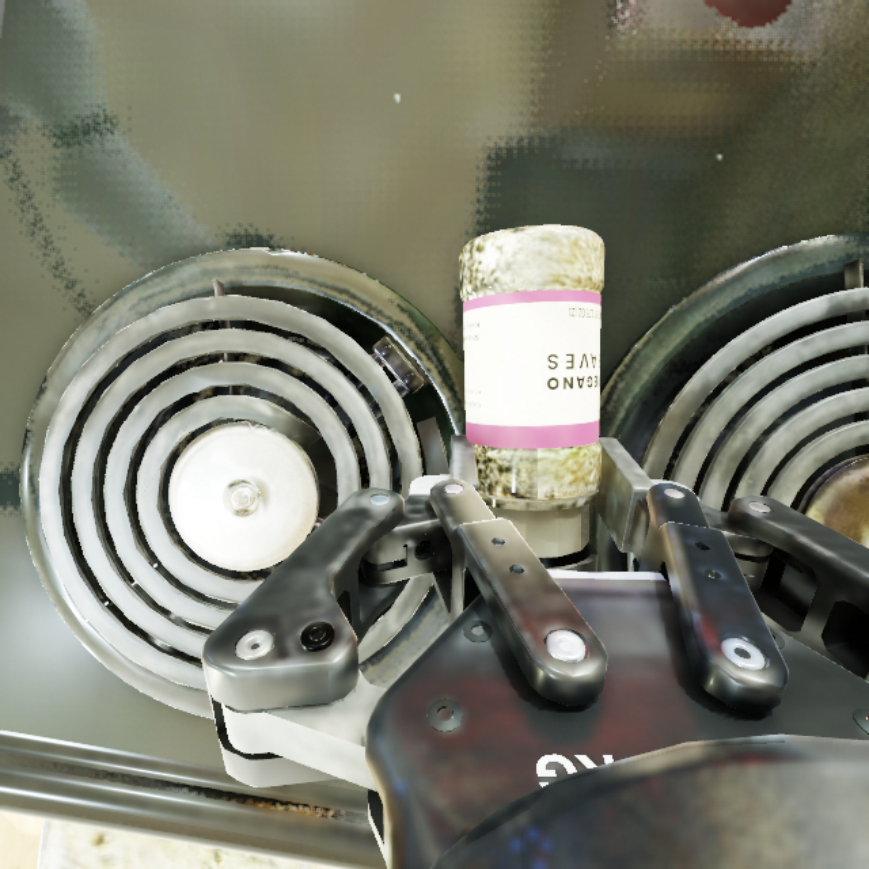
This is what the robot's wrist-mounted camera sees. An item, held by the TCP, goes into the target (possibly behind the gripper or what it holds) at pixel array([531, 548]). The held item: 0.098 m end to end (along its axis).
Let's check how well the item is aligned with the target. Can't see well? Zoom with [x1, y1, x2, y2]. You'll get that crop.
[270, 140, 770, 640]
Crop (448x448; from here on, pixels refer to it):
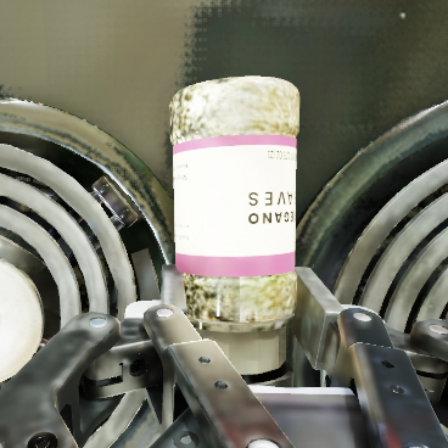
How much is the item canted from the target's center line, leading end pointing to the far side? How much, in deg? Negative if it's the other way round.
+3
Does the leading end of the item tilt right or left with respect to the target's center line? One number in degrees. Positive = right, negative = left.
-1
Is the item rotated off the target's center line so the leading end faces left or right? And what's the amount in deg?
1° left
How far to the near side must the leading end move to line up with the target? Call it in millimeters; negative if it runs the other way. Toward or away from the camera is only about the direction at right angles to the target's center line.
0
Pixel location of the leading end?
[234, 356]
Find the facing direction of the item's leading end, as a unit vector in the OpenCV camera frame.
[0.03, 0.99, 0.13]
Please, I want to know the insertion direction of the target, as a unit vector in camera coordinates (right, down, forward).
[0.04, 1.00, 0.07]
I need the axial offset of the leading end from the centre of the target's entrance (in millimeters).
4
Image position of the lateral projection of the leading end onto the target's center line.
[233, 356]
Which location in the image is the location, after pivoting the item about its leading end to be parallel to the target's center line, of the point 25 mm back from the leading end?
[232, 292]
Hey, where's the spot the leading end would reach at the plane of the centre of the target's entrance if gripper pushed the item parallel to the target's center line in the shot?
[234, 366]
